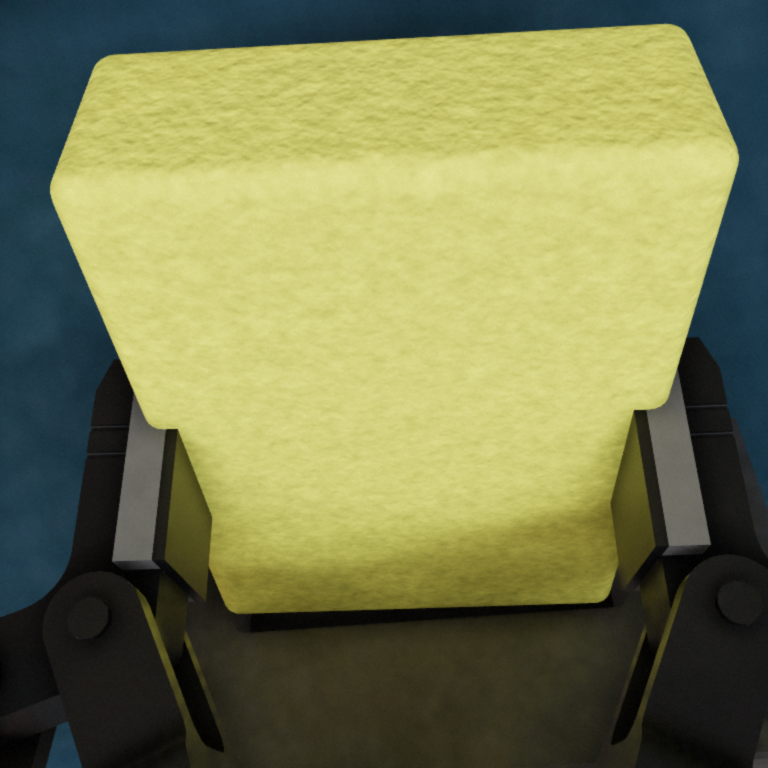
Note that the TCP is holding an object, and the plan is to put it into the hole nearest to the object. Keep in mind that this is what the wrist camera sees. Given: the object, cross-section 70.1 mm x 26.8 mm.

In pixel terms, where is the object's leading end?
[414, 548]
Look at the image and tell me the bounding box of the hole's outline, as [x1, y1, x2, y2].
[229, 464, 632, 633]
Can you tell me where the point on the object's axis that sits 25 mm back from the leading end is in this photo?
[410, 475]
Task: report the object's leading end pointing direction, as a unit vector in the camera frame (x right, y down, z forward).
[0.06, 0.64, 0.77]
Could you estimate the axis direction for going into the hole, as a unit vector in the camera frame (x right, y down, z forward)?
[0.09, 0.62, 0.78]
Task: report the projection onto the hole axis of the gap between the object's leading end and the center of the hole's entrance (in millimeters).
1.9
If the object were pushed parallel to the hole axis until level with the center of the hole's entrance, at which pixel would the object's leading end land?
[415, 553]
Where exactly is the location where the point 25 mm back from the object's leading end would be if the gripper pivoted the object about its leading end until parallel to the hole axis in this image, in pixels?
[405, 478]
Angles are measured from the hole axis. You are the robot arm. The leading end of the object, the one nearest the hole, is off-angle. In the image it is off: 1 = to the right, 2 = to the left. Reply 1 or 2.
2
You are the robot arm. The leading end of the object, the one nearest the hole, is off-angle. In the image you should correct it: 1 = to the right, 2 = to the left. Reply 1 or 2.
1
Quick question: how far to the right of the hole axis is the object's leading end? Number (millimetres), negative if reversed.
-1.8
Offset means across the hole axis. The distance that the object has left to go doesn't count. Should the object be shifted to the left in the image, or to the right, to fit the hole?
It should be shifted to the right.
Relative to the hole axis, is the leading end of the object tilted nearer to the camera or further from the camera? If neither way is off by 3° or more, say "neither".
neither
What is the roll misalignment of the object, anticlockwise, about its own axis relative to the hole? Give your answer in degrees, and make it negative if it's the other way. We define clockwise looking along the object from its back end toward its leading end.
-2
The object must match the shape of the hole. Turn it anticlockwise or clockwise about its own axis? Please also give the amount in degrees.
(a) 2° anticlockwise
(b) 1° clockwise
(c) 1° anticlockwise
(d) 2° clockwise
a
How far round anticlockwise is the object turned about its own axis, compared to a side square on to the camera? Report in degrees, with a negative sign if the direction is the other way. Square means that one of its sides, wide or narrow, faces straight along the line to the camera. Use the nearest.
-1
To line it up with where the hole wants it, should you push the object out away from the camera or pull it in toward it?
Push out
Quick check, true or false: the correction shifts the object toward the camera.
False
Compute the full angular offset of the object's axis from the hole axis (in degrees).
2
